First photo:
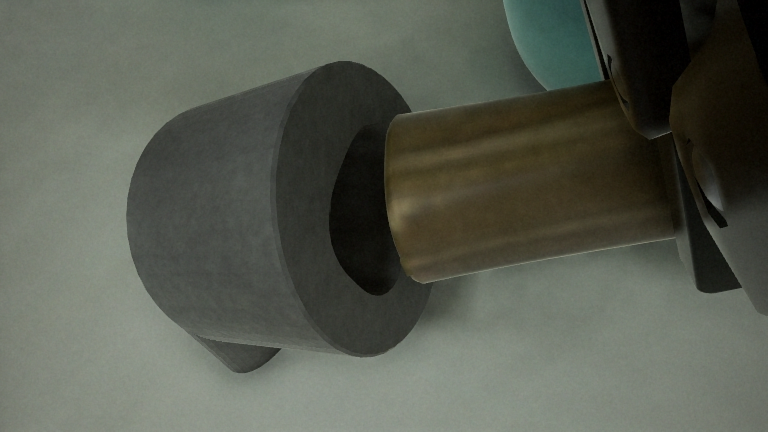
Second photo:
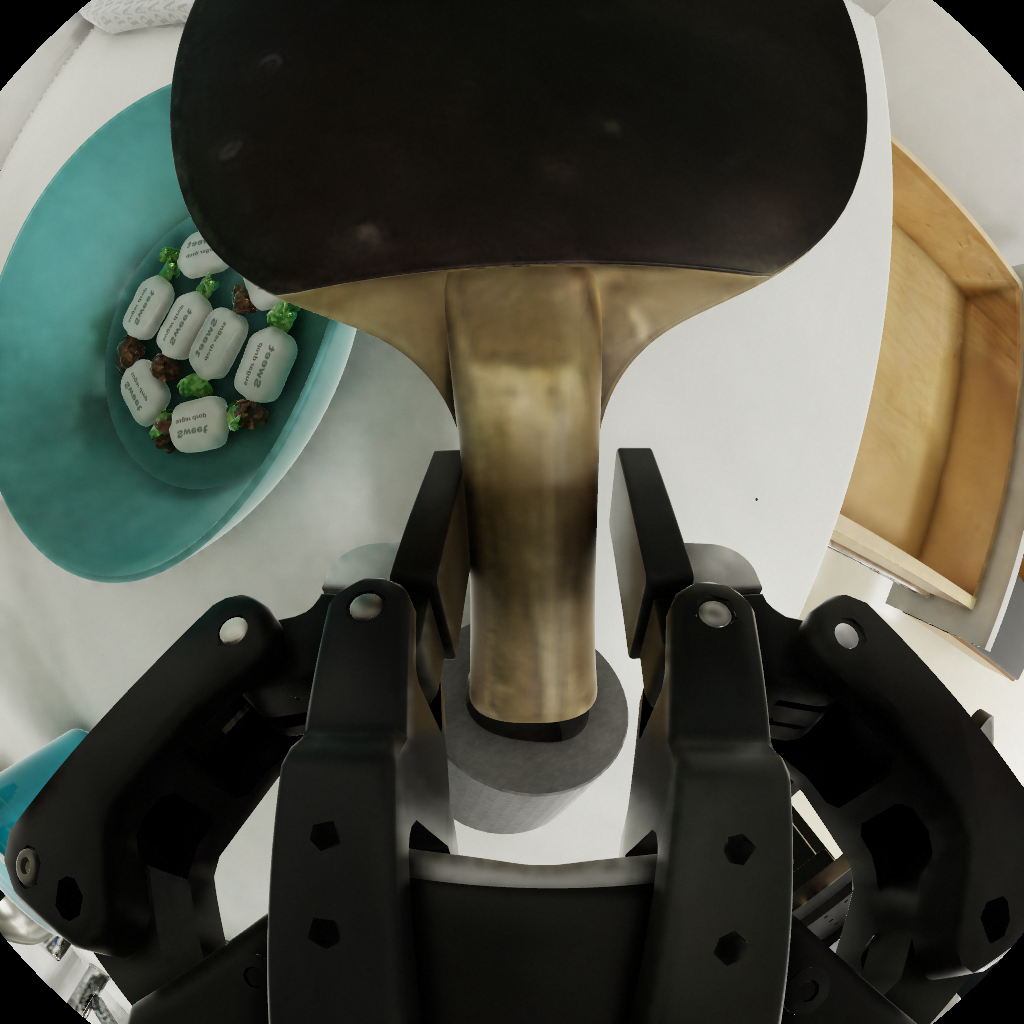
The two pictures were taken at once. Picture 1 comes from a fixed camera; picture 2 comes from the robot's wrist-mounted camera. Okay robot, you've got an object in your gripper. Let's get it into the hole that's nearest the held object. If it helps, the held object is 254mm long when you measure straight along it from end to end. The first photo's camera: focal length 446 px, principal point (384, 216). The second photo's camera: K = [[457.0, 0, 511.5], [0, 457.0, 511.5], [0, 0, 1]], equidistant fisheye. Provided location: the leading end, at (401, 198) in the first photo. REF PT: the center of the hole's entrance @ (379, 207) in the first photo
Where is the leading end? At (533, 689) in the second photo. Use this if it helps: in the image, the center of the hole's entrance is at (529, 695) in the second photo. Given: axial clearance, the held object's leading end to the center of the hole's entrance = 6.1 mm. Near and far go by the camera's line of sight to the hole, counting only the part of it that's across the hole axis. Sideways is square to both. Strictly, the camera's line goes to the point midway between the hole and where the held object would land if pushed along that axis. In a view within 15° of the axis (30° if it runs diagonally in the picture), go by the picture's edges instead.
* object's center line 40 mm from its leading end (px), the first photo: (617, 158)
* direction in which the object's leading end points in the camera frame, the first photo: [-0.95, 0.17, 0.25]
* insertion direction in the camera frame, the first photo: [-0.85, 0.07, 0.53]
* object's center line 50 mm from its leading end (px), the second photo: (530, 520)
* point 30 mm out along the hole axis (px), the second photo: (559, 629)
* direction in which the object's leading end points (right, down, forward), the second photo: [0.04, 0.91, 0.41]
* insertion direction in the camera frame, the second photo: [-0.21, 0.79, 0.57]
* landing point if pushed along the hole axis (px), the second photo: (528, 700)
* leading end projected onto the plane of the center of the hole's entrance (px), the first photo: (376, 201)
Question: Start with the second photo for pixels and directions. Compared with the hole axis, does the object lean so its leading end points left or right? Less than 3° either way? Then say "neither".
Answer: right
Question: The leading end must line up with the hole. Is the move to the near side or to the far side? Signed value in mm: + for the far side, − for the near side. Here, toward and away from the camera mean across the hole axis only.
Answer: 2
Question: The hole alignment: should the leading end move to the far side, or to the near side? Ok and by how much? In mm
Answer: far side, 2 mm
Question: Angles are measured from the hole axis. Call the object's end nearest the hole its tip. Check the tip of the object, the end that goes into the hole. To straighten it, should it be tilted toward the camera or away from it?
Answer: Away from it
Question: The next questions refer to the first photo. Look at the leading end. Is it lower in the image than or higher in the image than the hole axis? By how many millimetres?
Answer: higher, 1 mm
